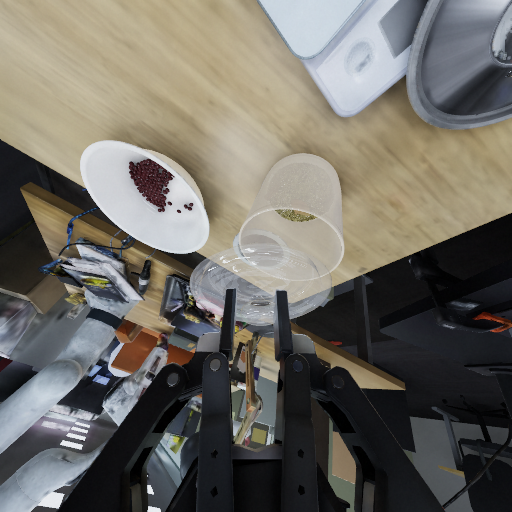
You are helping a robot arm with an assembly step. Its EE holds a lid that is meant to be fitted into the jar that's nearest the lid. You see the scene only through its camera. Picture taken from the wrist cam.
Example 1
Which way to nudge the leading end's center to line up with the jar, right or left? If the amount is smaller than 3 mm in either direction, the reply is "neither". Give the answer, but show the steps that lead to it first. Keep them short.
Leading end at (260, 278), jar at (288, 250)
Gap along the axis ≈ 40.1 mm
Pushed straight in, it lands at (271, 239)
Its miss has a component of 18.5 px left
Scale that way ≈ 1.2 px/mm
Offset = 18.5 / 1.2 = 15.4 mm
Answer: right

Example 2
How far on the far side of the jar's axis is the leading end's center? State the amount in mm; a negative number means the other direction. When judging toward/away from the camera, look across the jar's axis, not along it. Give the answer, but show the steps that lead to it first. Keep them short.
Leading end at (260, 278), jar at (288, 250)
Gap along the axis ≈ 40.1 mm
Pushed straight in, it lands at (271, 239)
Its miss has a component of 7.4 px to the near side
Scale that way ≈ 0.82 px/mm
Offset = 7.4 / 0.82 = 9.0 mm
Answer: -9.0

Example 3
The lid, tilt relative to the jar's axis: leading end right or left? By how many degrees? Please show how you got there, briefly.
Leading end at (260, 278)
30 mm back along its center line: (260, 319)
If it were straight, that would be at (248, 317)
The difference has a component of 12.0 px right
At about 1.63 px/mm, that's 12.0 / 1.63 = 7.4 mm
Its tail end leans asin(7.4 / 30) = 14° that way, so its leading end points left
Answer: 14° left
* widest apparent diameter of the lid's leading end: 111 px
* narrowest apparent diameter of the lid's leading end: 62 px
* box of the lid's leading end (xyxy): [205, 241, 316, 303]
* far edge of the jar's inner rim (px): (279, 277)
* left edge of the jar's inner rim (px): (240, 239)
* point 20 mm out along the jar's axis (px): (284, 269)
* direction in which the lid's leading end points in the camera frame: [0.00, -0.77, 0.64]
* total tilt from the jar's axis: 14°
